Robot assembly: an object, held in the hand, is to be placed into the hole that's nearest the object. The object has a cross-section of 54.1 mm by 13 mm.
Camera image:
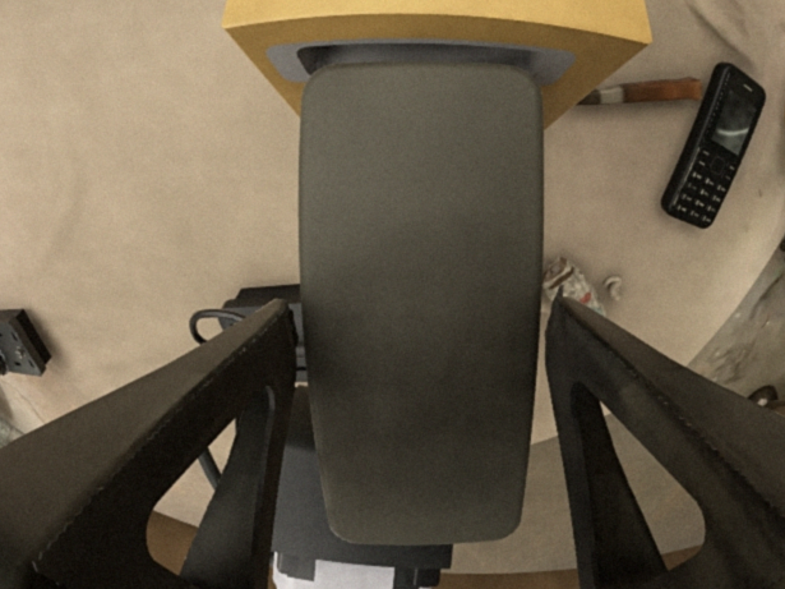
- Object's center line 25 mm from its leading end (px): (421, 172)
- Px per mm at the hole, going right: 4.1
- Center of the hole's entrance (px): (421, 60)
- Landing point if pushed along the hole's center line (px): (422, 52)
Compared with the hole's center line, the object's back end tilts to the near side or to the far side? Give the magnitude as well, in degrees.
4° to the far side
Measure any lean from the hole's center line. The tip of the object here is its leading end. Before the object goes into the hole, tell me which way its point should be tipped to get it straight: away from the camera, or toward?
Away
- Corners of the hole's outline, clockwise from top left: (292, 47), (550, 53), (528, 81), (310, 78)
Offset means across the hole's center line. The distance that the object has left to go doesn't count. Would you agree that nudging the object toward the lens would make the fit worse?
Yes
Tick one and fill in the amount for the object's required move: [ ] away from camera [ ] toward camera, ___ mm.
Away from camera, 4.7 mm
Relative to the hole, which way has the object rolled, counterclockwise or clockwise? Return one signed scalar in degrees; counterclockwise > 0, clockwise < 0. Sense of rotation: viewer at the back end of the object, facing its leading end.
1
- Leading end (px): (422, 67)
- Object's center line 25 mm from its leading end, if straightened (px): (421, 171)
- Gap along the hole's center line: 4.1 mm
